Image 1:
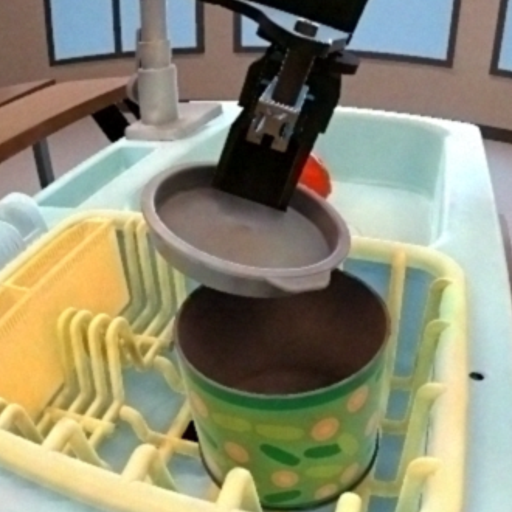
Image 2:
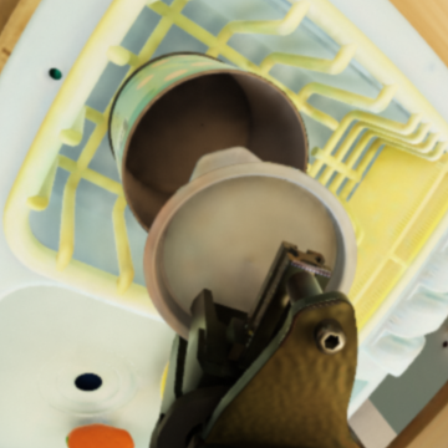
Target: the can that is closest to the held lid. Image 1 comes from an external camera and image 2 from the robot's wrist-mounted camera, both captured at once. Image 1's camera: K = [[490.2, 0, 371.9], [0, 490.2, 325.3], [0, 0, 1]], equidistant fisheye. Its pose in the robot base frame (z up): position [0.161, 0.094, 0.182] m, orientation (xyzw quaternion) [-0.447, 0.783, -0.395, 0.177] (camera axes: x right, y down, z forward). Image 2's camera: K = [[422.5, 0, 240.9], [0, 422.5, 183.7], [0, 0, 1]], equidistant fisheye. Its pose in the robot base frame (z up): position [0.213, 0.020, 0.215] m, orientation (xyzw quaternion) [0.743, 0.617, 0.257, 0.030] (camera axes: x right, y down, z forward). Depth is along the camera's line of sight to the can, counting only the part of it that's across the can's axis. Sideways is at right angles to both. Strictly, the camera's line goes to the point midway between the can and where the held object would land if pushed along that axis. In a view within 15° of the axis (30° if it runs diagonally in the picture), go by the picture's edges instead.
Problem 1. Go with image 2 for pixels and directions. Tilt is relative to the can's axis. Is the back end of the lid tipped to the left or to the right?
left
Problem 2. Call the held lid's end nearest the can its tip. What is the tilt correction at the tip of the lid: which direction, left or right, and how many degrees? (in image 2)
Left, 9°
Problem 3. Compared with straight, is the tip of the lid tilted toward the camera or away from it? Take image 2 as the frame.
The tip is tilted 15° away from the camera.
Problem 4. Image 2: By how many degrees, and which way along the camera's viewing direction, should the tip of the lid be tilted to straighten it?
15° toward the camera
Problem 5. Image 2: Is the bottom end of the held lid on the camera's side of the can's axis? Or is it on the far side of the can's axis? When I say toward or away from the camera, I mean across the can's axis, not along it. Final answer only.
far side
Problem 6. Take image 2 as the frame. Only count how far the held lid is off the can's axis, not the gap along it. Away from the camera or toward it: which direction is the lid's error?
Away from the camera.
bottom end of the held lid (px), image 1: [241, 236]
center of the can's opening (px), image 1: [281, 317]
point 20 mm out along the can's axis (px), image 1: [278, 258]
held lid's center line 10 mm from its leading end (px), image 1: [249, 209]
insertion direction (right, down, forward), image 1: [-0.08, 0.78, 0.63]
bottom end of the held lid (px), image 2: [249, 256]
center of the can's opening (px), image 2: [220, 167]
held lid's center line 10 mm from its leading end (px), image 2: [252, 270]
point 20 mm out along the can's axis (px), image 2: [242, 191]
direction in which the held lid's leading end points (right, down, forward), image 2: [-0.07, -0.26, 0.96]
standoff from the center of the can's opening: 14.2 mm
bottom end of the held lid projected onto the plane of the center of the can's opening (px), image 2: [234, 236]
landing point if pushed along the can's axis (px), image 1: [244, 274]
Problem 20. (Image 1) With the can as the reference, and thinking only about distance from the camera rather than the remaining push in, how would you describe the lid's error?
Further from the camera than the target
